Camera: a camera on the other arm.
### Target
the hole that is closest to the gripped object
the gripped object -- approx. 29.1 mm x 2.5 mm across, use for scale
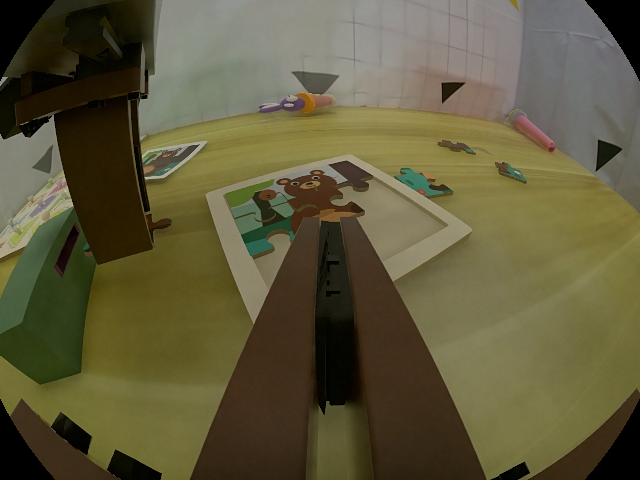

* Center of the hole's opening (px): [68, 247]
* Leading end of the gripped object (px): [84, 250]
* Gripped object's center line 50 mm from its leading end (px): [172, 223]
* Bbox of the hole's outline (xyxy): [56, 225, 79, 273]
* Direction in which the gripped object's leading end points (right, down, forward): [-0.81, 0.26, -0.52]
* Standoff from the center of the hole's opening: 8 mm
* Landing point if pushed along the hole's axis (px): [72, 256]
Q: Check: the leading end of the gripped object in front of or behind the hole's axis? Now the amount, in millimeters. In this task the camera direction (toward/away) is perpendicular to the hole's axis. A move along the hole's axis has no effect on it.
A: Behind, 1 mm
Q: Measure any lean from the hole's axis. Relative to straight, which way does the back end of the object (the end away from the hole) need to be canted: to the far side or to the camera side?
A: Camera side
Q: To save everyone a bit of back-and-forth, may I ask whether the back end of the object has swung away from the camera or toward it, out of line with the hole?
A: Away
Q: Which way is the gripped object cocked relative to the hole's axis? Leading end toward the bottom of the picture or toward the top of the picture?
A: Up
